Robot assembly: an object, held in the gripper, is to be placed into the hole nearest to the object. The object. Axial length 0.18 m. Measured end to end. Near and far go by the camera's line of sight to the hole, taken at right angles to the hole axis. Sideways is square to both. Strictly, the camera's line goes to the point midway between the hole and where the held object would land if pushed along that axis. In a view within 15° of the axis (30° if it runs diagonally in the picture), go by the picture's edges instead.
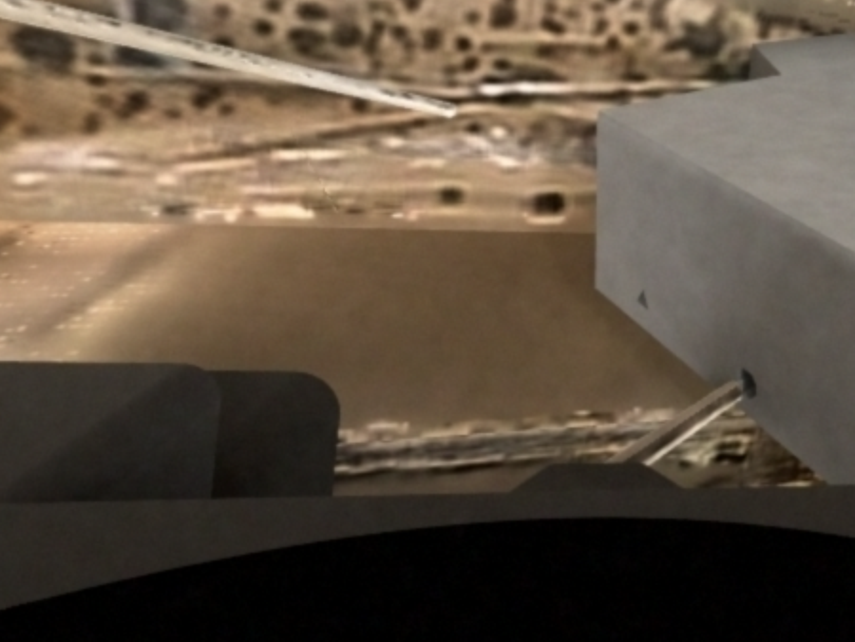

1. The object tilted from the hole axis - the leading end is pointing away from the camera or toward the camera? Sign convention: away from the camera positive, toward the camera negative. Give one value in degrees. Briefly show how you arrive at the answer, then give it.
If it were straight, the object would be seen about 58° from end-on
It's seen about 51° from end-on
Its tail end leans 58 - 51 = 7° toward the camera, so its leading end points away from the camera
So: +7

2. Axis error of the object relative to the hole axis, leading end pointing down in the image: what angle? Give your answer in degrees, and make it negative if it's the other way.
-5
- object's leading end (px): [738, 388]
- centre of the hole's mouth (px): [746, 383]
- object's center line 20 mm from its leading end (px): [650, 447]
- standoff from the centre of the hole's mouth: 1.6 mm
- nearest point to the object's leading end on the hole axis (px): [739, 387]
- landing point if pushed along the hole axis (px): [745, 384]
